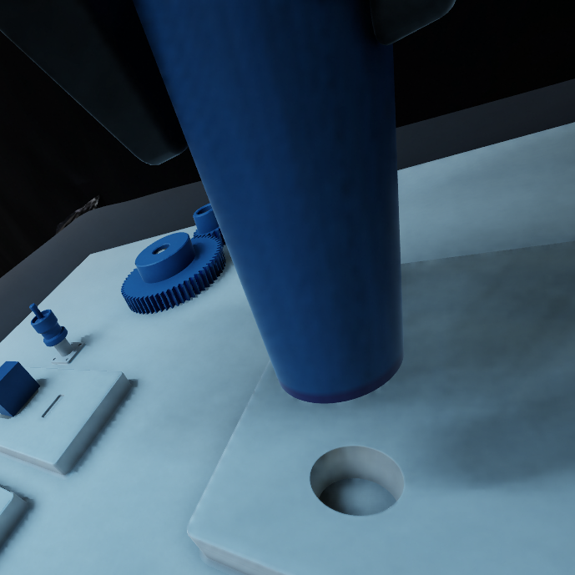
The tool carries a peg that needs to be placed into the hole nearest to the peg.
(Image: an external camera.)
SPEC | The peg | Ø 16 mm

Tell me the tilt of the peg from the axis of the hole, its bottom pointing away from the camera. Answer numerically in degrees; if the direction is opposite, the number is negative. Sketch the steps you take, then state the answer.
If it were straight, the peg would be seen about 49° from end-on
It's seen about 47° from end-on
Its rear end leans 49 - 47 = 2° nearer to the camera, so its bottom points further from the camera
Answer: 2

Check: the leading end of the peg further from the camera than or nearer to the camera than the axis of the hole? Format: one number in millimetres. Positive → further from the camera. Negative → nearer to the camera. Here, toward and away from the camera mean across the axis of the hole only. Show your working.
Bottom at (335, 362), hole at (354, 478)
Gap along the axis ≈ 34.0 mm
Pushed straight in, it lands at (347, 484)
Its miss has a component of 6.8 px nearer to the camera
Scale that way ≈ 4.15 px/mm
Offset = 6.8 / 4.15 = 1.6 mm
Answer: -1.6

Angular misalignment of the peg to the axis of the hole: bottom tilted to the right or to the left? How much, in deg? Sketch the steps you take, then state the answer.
Bottom at (335, 362)
30 mm back along its center line: (282, 121)
If it were straight, that would be at (309, 104)
The difference has a component of 29.3 px to the left
At about 13.58 px/mm, that's 29.3 / 13.58 = 2.2 mm
Its rear end leans asin(2.2 / 30) = 4° that way, so its bottom points to the right
Answer: right, 4 deg
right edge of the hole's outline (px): (403, 477)
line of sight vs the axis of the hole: 32 deg
